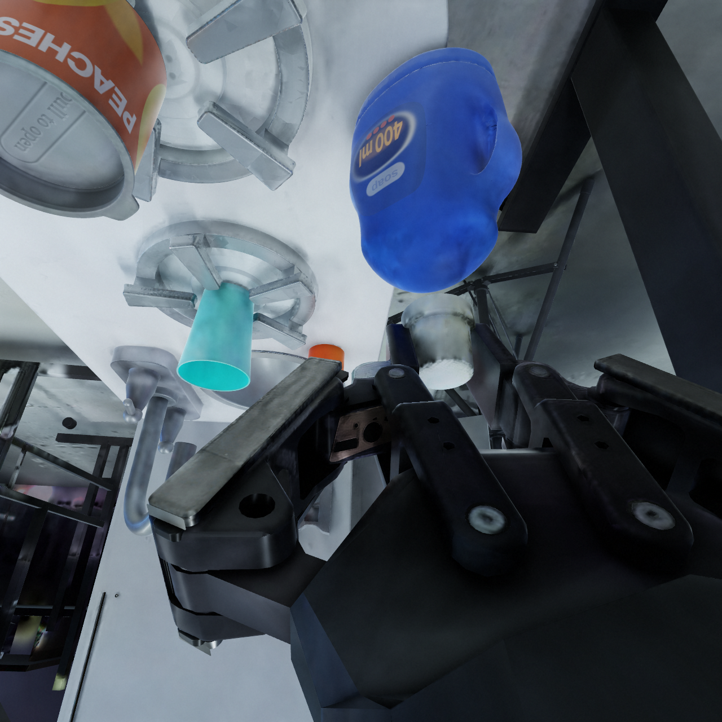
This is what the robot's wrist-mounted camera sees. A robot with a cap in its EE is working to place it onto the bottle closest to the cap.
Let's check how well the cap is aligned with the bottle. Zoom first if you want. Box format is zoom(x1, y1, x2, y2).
zoom(340, 220, 530, 410)
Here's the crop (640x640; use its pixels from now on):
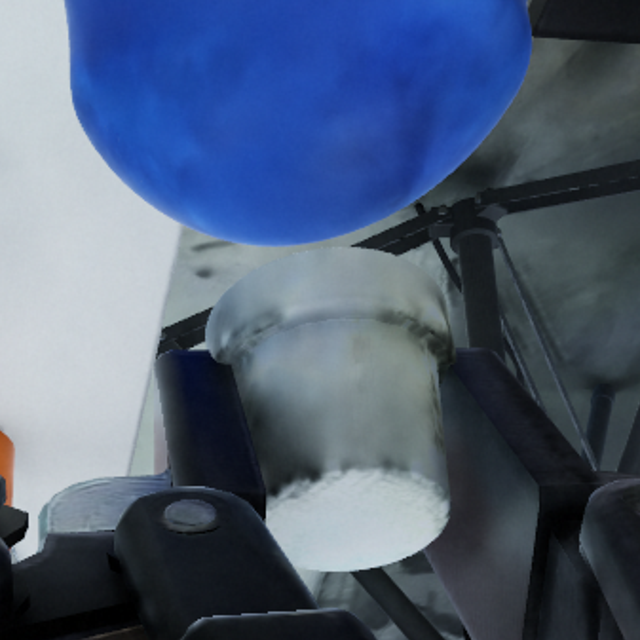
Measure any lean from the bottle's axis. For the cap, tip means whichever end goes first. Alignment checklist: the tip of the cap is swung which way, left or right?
left
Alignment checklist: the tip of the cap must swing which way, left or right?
right
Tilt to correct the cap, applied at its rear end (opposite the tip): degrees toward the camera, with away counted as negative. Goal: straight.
-5°
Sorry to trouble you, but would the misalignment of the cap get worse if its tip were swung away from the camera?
Yes
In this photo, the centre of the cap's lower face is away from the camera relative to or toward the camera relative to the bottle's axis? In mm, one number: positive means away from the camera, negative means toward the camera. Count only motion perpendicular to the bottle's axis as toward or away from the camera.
-1.6
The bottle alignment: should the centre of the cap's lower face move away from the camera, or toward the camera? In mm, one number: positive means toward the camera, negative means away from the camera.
-1.6
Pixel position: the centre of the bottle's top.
(320, 201)
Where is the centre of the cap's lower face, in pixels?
(325, 325)
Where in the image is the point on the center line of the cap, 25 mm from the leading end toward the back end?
(351, 526)
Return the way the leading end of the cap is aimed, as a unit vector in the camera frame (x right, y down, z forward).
[-0.01, -0.83, 0.55]
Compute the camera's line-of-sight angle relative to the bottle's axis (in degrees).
52 degrees
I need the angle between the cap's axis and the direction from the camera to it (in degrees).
52 degrees
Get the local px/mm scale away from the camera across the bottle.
5.5
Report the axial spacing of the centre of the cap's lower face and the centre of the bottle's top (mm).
17.6 mm
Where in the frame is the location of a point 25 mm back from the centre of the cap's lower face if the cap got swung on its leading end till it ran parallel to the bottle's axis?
(338, 537)
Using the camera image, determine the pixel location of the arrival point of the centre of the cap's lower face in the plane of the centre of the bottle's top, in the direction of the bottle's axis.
(316, 193)
